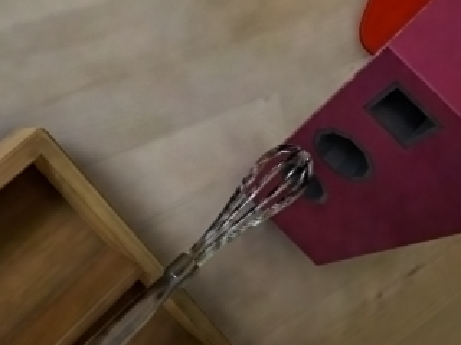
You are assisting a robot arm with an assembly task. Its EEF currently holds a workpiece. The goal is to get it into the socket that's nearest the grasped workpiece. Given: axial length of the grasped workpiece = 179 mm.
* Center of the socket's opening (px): (342, 155)
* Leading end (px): (304, 152)
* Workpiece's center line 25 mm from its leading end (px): (255, 200)
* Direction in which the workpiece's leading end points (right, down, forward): [0.71, -0.66, 0.24]
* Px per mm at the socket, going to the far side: 1.5
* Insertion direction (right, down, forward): [0.69, -0.68, 0.26]

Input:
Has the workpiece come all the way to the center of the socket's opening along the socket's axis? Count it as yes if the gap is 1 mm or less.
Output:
No
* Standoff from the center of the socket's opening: 13.7 mm
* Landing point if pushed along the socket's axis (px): (329, 128)
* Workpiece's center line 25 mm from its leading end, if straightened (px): (257, 201)

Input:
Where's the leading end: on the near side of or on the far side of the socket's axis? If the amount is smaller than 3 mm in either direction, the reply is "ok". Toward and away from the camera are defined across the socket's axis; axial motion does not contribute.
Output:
Near side

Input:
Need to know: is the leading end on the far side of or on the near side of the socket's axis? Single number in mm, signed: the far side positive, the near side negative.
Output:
-7.7

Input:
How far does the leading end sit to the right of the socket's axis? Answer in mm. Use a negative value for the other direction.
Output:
-10.2

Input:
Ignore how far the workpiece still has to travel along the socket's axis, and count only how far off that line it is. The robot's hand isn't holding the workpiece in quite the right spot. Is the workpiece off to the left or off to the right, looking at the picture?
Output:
It's off to the left.

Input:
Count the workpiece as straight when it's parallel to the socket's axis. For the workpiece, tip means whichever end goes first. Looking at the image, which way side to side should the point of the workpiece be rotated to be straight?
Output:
Left
